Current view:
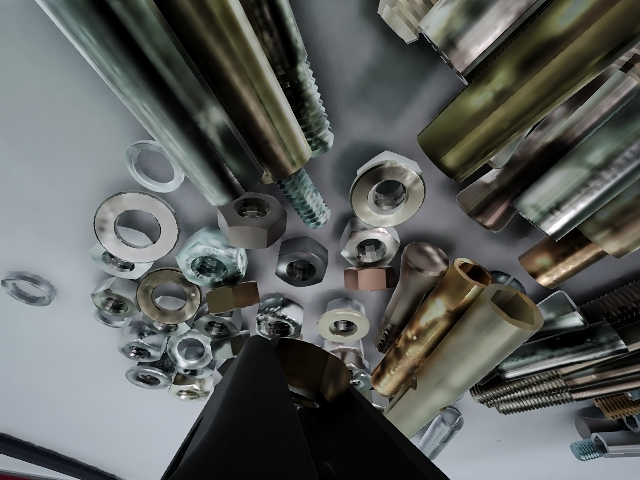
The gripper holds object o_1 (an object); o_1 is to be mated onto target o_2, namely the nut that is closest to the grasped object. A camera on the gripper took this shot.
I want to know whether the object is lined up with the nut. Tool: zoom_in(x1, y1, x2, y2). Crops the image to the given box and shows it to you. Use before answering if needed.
zoom_in(240, 190, 470, 420)
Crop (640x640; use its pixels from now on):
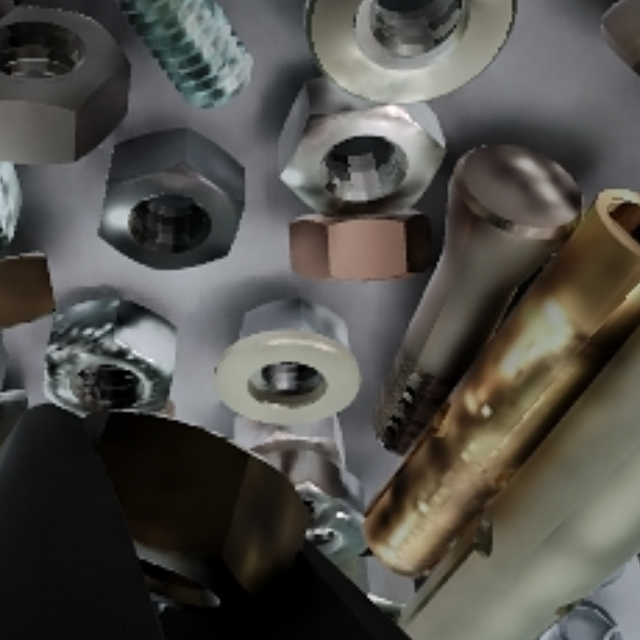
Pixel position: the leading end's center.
(186, 460)
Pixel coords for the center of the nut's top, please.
(169, 224)
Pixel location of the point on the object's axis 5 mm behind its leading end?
(160, 539)
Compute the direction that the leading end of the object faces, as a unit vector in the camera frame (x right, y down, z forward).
[0.29, -0.73, 0.62]
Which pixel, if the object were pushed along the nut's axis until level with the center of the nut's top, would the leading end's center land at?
(198, 203)
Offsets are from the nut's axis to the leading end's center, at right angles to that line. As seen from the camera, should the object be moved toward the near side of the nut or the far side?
far
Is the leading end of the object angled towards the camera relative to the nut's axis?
Yes
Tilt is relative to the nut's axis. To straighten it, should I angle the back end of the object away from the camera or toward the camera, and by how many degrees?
Toward the camera, 12 degrees
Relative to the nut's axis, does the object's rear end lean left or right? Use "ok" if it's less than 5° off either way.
Left
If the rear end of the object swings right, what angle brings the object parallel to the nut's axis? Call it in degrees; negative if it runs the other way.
16
